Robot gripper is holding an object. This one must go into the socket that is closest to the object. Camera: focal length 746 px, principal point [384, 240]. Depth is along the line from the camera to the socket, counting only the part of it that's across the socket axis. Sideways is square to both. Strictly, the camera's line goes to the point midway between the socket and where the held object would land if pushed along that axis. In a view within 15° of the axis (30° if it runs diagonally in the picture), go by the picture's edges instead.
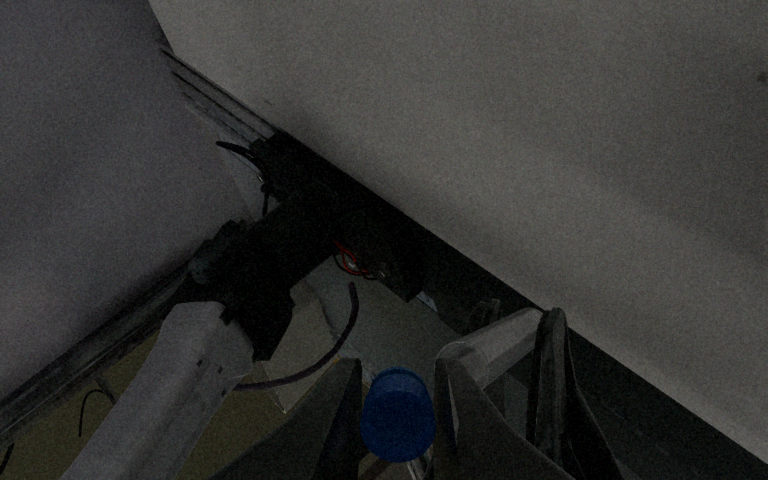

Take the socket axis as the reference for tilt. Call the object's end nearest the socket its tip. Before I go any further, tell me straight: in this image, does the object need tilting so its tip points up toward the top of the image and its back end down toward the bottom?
No
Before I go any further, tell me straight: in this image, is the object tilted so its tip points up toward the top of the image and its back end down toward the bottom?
Yes
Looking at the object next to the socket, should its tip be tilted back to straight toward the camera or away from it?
Its tip should be tilted back toward the camera.
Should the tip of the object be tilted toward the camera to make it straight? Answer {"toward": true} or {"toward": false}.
{"toward": true}
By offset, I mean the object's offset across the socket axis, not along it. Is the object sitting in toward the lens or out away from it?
out
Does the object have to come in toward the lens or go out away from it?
in
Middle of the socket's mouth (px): [461, 369]
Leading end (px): [398, 391]
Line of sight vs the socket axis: 20°
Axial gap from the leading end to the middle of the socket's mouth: 19.5 mm
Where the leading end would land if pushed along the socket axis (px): [431, 372]
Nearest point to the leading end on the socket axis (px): [431, 388]
